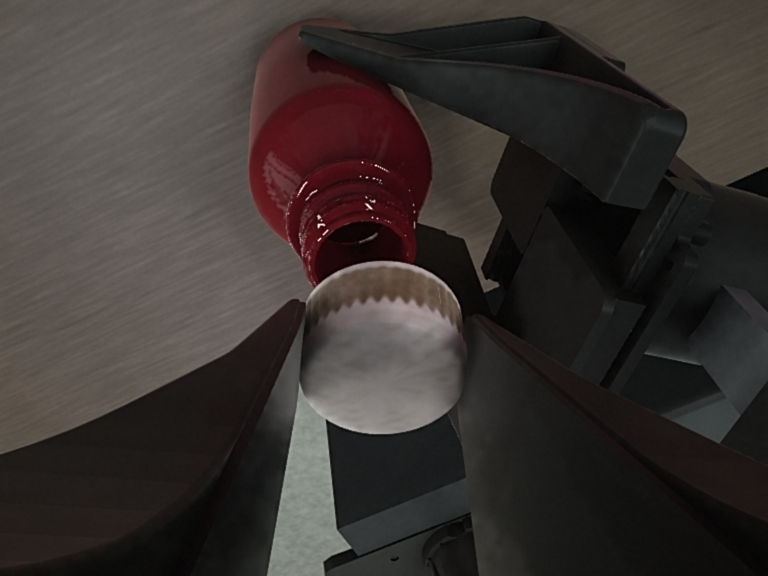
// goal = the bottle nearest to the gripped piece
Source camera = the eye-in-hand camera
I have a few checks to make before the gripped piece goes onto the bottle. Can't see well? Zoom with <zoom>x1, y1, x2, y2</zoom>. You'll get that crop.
<zoom>210, 130, 520, 440</zoom>
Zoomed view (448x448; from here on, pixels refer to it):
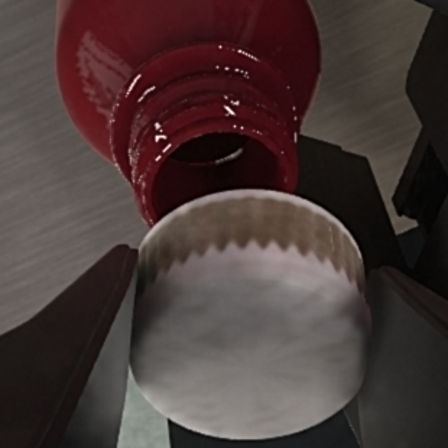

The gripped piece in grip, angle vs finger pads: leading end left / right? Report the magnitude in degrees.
Left, 1°

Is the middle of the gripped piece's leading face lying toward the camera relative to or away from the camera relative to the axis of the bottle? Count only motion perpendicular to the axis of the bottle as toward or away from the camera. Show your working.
Leading end at (247, 280), bottle at (219, 192)
Gap along the axis ≈ 29.0 mm
Pushed straight on, it lands at (221, 169)
Its miss has a component of 21.7 px toward the camera
Scale that way ≈ 5.43 px/mm
Offset = 21.7 / 5.43 = 4.0 mm
Final answer: Toward

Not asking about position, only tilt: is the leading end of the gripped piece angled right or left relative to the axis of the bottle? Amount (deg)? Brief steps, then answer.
Leading end at (247, 280)
10 mm back along its center line: (250, 335)
If it were straight, that would be at (259, 329)
The difference has a component of 10.3 px left
At about 8.17 px/mm, that's 10.3 / 8.17 = 1.3 mm
Its back end leans asin(1.3 / 10) = 7° that way, so its leading end points right
Final answer: Right, 7°

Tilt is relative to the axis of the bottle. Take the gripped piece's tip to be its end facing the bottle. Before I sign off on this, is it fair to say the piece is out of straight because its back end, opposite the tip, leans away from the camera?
Yes

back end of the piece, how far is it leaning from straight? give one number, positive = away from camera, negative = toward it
+4°

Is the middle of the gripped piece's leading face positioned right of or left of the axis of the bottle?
Right

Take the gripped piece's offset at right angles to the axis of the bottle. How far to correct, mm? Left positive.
1.0 mm

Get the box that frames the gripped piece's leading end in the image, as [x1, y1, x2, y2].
[132, 187, 363, 359]

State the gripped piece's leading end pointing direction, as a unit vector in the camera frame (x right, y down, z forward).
[-0.03, -0.63, 0.78]

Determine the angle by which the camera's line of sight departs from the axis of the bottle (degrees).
32°

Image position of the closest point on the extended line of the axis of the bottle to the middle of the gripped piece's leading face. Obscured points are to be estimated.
(245, 305)
